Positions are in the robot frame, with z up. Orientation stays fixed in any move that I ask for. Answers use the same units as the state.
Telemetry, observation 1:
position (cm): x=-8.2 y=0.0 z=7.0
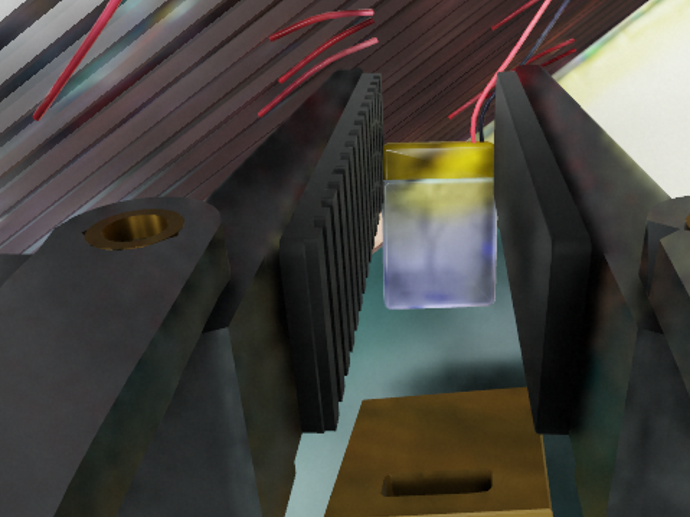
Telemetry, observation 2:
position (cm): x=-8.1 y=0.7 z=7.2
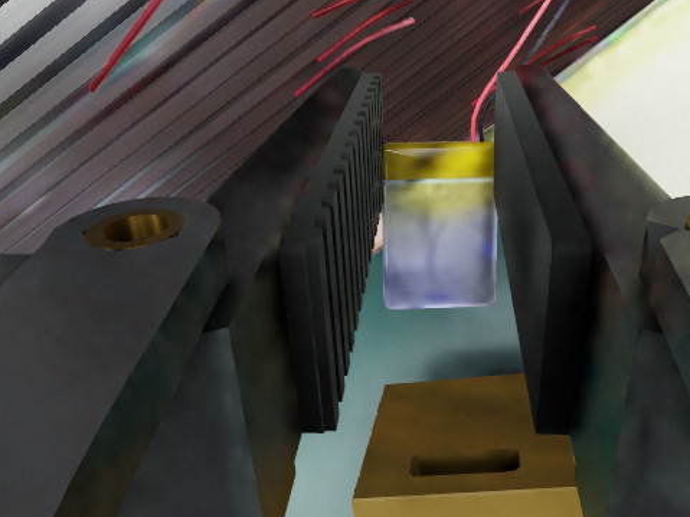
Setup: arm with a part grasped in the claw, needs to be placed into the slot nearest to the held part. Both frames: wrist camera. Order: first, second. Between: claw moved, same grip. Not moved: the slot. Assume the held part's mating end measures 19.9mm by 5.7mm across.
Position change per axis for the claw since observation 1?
x=0.1 y=0.7 z=0.2
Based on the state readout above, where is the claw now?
x=-8.1 y=0.7 z=7.2
